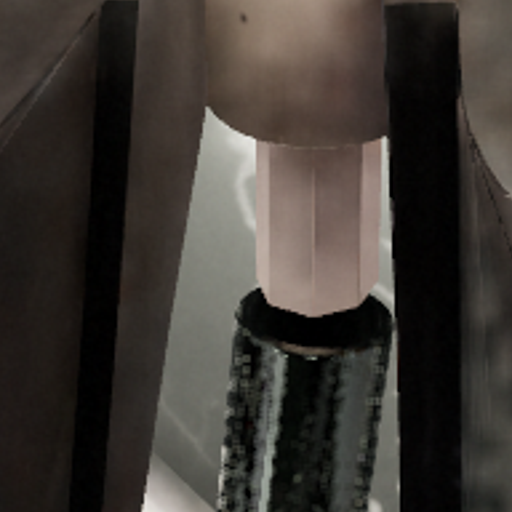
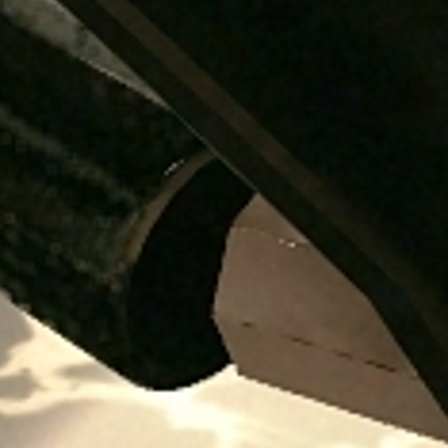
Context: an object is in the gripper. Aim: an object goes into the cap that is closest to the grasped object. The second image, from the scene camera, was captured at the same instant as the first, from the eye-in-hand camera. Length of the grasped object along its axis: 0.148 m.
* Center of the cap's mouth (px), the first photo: (315, 314)
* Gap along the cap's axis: 5.0 mm

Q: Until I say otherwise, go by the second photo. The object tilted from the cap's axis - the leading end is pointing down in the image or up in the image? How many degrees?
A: 12° down
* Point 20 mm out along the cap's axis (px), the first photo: (336, 139)

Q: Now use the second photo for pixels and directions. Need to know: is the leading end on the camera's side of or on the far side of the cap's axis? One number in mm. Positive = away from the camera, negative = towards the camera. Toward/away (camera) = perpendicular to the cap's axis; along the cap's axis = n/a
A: -0.9

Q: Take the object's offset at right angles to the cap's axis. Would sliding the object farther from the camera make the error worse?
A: No
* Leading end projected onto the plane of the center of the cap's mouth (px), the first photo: (312, 321)
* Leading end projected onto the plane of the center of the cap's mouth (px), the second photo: (224, 232)
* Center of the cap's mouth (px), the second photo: (218, 258)
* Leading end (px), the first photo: (317, 277)
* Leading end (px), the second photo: (288, 270)

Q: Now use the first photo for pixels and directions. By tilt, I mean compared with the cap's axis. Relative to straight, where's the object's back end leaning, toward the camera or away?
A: It's leaning toward the camera.

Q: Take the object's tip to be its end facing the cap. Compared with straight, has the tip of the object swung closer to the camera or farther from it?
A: farther

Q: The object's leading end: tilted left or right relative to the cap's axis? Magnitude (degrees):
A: 5° right

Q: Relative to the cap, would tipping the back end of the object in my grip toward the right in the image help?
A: Yes
